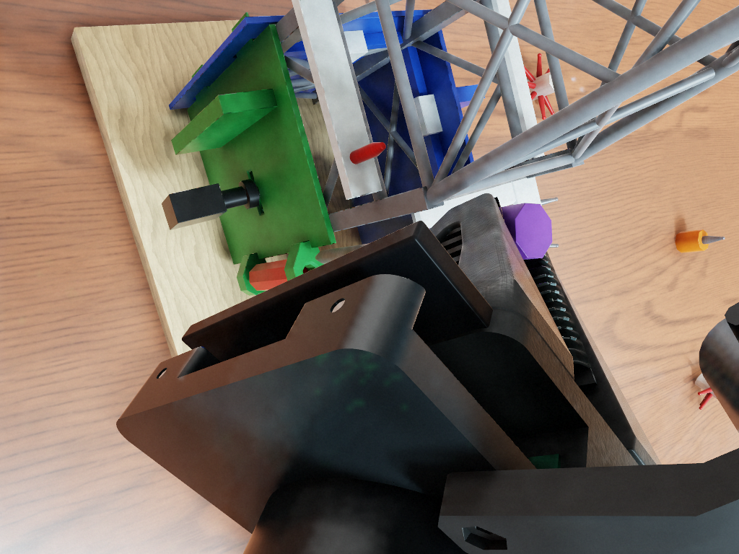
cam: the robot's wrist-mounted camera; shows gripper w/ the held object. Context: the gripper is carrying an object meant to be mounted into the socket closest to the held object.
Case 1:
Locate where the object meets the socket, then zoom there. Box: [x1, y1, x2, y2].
[260, 200, 360, 300]
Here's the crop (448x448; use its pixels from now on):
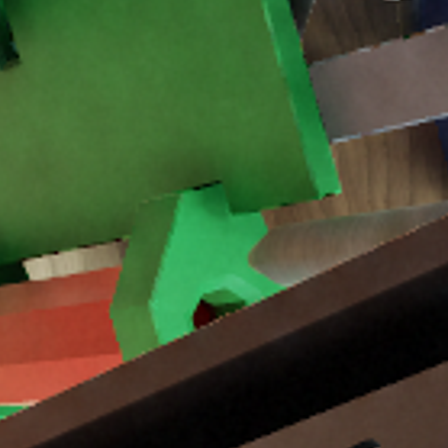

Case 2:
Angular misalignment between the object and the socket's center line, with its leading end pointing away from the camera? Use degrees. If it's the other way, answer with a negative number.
-1
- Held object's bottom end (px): (256, 258)
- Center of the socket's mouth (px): (228, 320)
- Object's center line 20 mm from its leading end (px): (360, 245)
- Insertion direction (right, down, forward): [-0.55, 0.05, 0.83]
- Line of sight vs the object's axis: 29°
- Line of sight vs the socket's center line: 28°
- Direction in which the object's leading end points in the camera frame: [-0.56, 0.03, 0.83]

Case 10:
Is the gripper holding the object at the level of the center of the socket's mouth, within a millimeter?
No
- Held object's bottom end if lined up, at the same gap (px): (264, 316)
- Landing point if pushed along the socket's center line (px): (220, 264)
